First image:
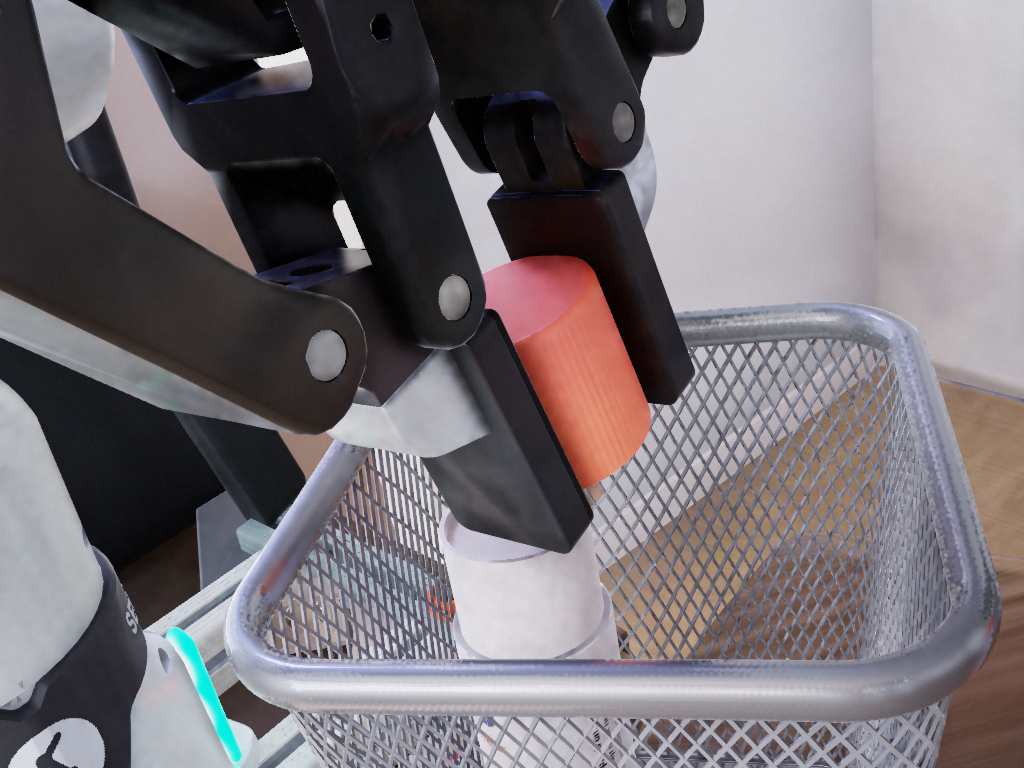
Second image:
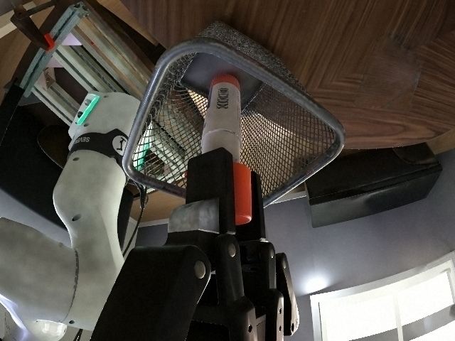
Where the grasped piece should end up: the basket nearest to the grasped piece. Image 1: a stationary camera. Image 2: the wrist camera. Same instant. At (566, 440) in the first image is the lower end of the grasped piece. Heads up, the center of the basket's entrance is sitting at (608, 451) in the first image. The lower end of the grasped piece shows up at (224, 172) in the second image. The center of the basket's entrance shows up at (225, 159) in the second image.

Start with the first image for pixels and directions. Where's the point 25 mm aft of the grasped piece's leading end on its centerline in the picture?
(505, 304)
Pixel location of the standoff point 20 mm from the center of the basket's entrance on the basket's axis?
(591, 336)
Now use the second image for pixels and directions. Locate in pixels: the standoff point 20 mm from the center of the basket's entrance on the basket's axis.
(225, 191)
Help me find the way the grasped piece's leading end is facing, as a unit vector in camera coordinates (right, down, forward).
[0.01, -0.90, 0.44]
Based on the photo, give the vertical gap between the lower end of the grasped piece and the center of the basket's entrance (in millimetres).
4 mm
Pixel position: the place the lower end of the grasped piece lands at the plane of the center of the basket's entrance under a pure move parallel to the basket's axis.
(225, 166)
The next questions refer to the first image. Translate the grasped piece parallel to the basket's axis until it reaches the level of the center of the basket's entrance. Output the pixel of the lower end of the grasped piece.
(570, 463)
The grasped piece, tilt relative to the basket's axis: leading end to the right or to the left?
right
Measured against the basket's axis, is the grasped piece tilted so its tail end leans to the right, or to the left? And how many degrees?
left, 12°
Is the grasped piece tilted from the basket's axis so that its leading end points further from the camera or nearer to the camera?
further
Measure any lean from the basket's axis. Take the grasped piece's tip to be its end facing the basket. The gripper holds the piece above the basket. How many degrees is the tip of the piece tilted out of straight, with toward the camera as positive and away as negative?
-4°
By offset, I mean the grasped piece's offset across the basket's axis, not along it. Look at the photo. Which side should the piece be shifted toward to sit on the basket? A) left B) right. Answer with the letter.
B
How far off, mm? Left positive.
6 mm
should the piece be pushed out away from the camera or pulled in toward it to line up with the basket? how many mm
pushed out away from the camera, 2 mm
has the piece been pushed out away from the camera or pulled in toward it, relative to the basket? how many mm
pulled in toward the camera, 2 mm
